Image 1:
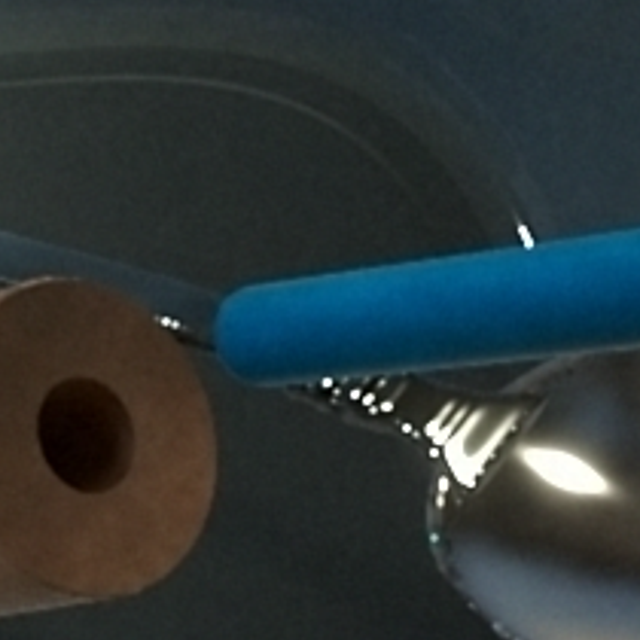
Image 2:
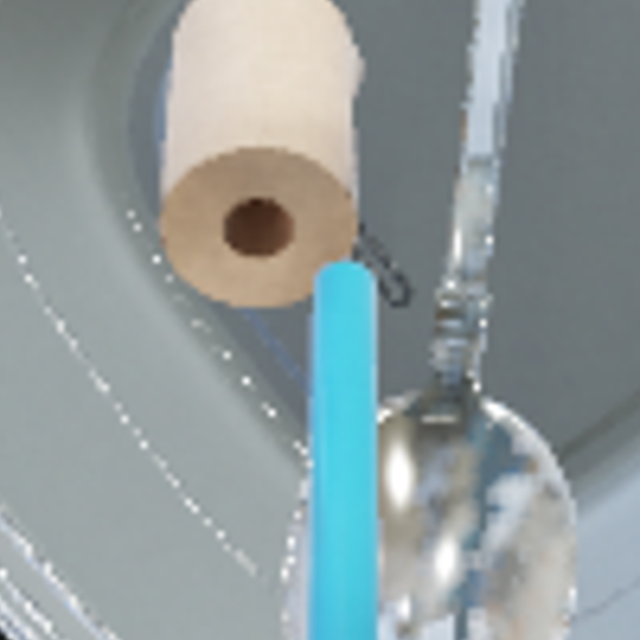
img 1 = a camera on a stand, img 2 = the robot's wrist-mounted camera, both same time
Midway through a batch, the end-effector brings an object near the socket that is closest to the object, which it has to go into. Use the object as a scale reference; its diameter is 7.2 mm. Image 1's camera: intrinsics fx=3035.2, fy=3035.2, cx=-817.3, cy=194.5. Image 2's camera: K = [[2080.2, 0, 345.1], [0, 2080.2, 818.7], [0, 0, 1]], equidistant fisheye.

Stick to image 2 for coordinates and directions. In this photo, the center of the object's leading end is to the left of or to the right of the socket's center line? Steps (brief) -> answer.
Leading end at [344, 280], socket at [258, 228]
Gap along the axis ≈ 8.1 mm
Pushed straight in, it lands at [343, 241]
Its miss has a component of 84.4 px to the right
Scale that way ≈ 8.46 px/mm
Offset = 84.4 / 8.46 = 10.0 mm
Answer: right

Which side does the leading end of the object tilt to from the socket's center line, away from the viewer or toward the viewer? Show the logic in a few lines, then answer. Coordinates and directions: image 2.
Leading end at [344, 280]
50 mm back along its center line: [343, 606]
If it were straight, that would be at [356, 573]
The difference has a component of 35.0 px away from the viewer
At about 7.34 px/mm, that's 35.0 / 7.34 = 4.8 mm
Its back end leans asin(4.8 / 50) = 6° that way, so its leading end points toward the viewer
Answer: toward

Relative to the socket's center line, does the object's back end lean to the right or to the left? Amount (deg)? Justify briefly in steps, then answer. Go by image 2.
Leading end at [344, 280]
50 mm back along its center line: [343, 606]
If it were straight, that would be at [356, 573]
The difference has a component of 13.6 px to the left
At about 10.12 px/mm, that's 13.6 / 10.12 = 1.3 mm
Its back end leans asin(1.3 / 50) = 1° that way, so its leading end points to the right
Answer: 1° left

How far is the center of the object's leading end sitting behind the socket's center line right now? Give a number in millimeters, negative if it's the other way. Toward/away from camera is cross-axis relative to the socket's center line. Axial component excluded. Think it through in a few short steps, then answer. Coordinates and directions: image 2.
Image 2: leading end at [344, 280], socket at [258, 228]
Image 1: leading end at [246, 338], socket at [86, 435]
Let g be the gap along the axis, d the offset away from image 2's camera, and s the offset to the right in image 2
s ≈ 10.0 mm
In image 2 it looks 5.9 mm out along the axis: 0.55 g + 0.83 d - 0.03 s = 5.9
In image 1 it looks -4.1 mm across the axis (down is positive): 0.82 d - 0.58 s = -4.1
Solving: g = 8.1 mm, d = 2.1 mm
Answer: 2.1
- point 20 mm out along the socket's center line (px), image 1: [277, 390]
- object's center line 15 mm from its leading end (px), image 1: [409, 317]
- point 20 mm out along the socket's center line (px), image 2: [257, 327]
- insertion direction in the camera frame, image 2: [-0.02, -0.76, 0.65]
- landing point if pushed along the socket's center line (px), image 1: [171, 357]
